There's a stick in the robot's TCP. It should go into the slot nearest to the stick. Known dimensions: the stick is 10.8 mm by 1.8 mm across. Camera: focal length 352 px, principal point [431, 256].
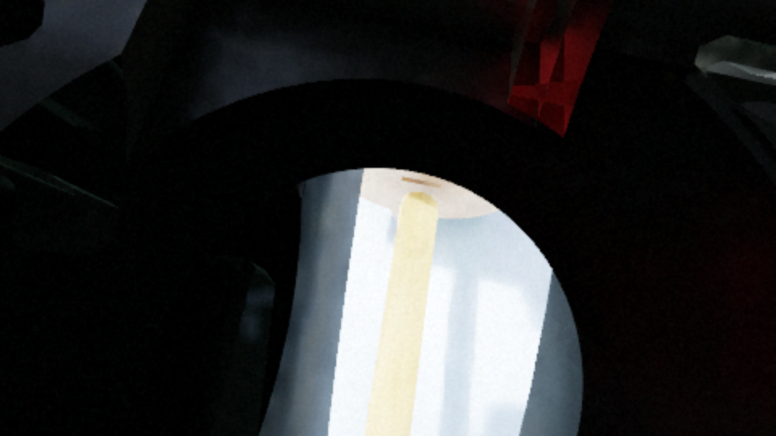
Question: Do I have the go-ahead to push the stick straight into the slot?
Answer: Not yet. Turn the stick 13° counterclockwise, as seen from its tail end. Then slide it straight in.
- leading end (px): [421, 193]
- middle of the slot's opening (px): [421, 182]
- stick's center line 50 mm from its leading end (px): [395, 376]
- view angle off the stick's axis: 64°
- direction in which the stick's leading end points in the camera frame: [0.12, -0.95, 0.27]
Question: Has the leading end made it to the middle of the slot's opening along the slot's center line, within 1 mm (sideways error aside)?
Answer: no
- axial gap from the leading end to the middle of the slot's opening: 3.3 mm
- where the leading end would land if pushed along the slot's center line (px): [423, 183]
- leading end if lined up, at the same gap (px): [420, 192]
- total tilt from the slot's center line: 2°
